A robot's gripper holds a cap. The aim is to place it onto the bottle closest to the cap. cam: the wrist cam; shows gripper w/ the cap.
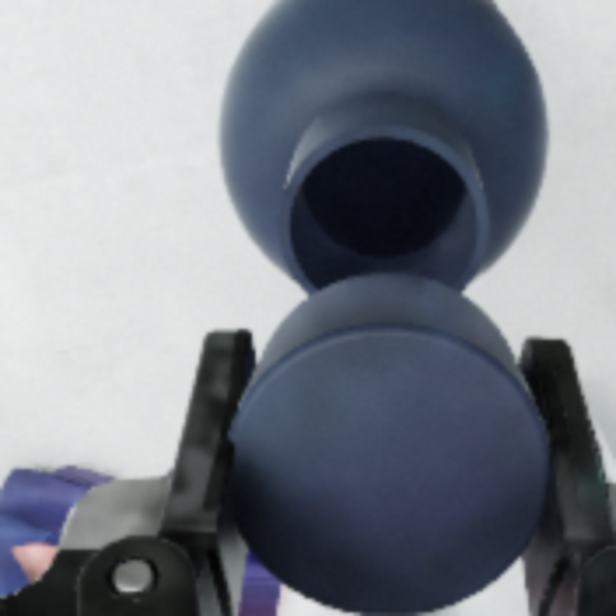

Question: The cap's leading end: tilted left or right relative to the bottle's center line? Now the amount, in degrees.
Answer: 0 degrees
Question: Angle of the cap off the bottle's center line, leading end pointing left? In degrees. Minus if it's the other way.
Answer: 0
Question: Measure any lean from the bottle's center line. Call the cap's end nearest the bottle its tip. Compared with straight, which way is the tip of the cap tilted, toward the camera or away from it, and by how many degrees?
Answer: Away from the camera, 12°
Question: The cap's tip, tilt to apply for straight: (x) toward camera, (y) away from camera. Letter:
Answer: x
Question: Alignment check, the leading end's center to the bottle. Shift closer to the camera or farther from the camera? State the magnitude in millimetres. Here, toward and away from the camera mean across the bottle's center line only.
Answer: Closer, 18.2 mm
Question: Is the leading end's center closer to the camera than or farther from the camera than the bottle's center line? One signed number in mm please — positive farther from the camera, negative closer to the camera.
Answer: 18.2
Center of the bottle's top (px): (383, 232)
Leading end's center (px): (387, 402)
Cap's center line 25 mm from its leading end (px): (387, 473)
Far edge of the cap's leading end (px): (387, 518)
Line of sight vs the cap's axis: 22 degrees
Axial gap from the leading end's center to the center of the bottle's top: 25.4 mm
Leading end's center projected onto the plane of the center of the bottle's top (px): (387, 326)
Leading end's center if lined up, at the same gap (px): (383, 299)
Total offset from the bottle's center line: 18.2 mm
